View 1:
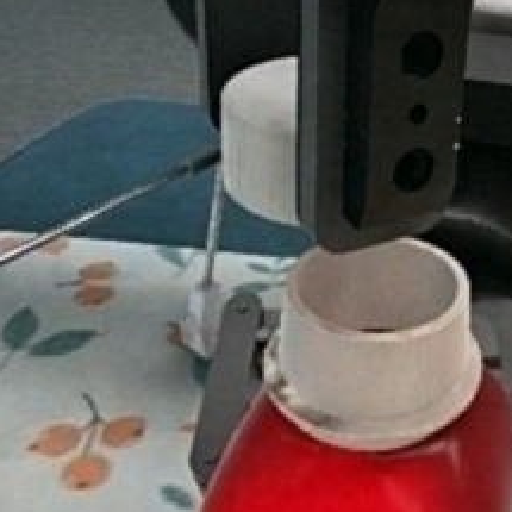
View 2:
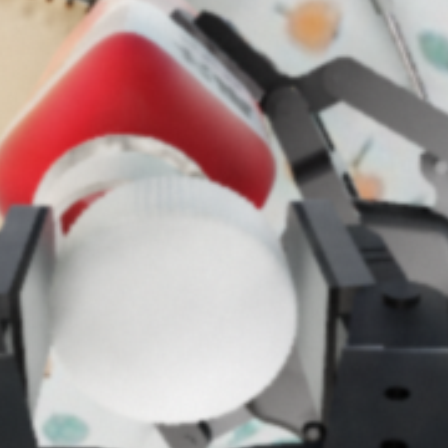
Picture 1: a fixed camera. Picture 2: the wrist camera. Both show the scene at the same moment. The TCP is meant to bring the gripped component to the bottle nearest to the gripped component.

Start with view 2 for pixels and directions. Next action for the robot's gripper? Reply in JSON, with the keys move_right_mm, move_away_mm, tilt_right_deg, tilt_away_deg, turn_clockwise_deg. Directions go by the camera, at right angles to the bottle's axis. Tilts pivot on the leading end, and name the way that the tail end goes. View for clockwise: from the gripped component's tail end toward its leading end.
{"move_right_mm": -9.4, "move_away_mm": 3.8, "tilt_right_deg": 0, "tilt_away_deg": 0, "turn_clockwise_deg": 0}
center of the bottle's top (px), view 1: (378, 280)
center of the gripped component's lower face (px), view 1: (341, 173)
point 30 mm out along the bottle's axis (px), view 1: (387, 126)
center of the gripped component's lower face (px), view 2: (171, 282)
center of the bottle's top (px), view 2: (121, 258)
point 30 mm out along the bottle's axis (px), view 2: (114, 332)
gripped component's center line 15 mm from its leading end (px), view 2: (172, 321)
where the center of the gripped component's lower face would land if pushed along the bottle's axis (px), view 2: (170, 242)
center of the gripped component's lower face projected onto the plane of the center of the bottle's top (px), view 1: (338, 258)
